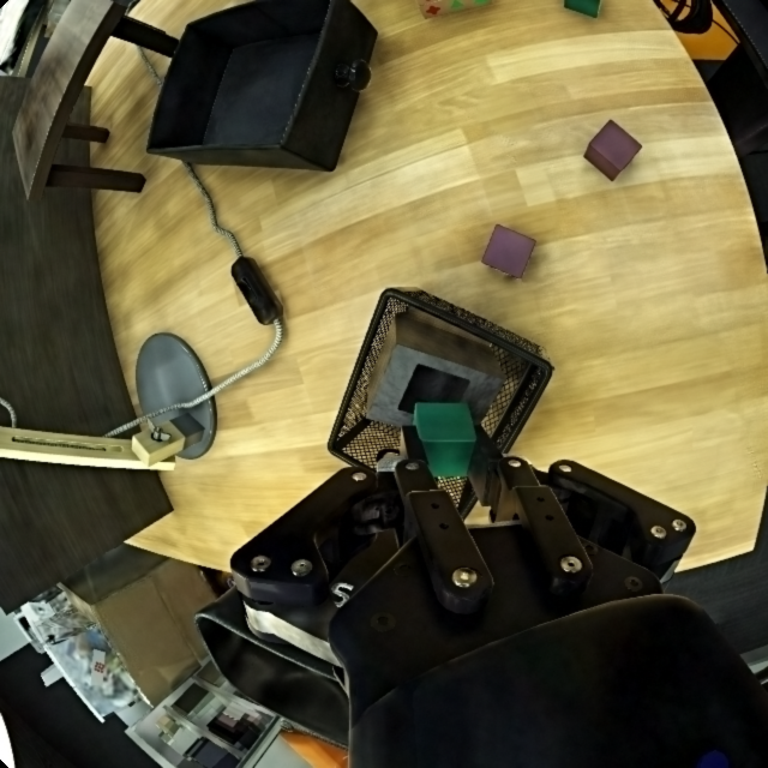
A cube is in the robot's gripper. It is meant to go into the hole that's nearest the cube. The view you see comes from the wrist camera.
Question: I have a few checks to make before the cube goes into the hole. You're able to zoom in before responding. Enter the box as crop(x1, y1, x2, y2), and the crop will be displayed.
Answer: crop(370, 320, 550, 500)
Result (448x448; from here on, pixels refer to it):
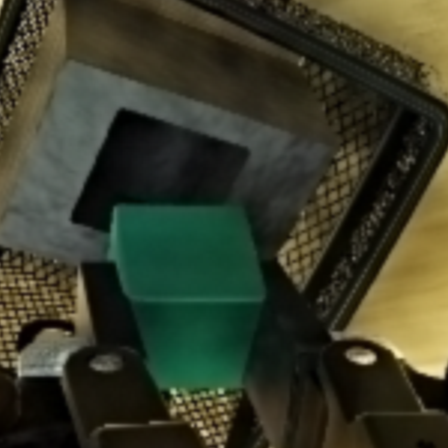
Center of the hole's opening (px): [158, 186]
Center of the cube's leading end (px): [171, 251]
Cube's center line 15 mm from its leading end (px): [181, 306]
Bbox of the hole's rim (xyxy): [67, 106, 252, 257]
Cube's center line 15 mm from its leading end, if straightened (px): [180, 300]
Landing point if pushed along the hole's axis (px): [170, 244]

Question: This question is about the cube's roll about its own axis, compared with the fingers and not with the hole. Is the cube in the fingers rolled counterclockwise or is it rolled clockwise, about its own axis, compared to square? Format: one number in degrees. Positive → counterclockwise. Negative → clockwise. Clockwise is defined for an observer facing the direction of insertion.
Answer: 0

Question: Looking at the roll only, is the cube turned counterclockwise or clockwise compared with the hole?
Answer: Counterclockwise

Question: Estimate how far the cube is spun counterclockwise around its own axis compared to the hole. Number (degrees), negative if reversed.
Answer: 17

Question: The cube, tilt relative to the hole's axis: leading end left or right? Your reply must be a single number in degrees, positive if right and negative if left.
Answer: 0

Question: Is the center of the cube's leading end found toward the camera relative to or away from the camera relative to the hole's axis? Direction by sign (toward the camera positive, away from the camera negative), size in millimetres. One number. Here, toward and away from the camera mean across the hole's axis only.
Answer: -14

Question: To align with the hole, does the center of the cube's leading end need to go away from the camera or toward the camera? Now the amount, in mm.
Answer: 14 mm toward

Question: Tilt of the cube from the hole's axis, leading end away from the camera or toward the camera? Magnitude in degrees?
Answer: 6° toward
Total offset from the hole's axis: 14 mm
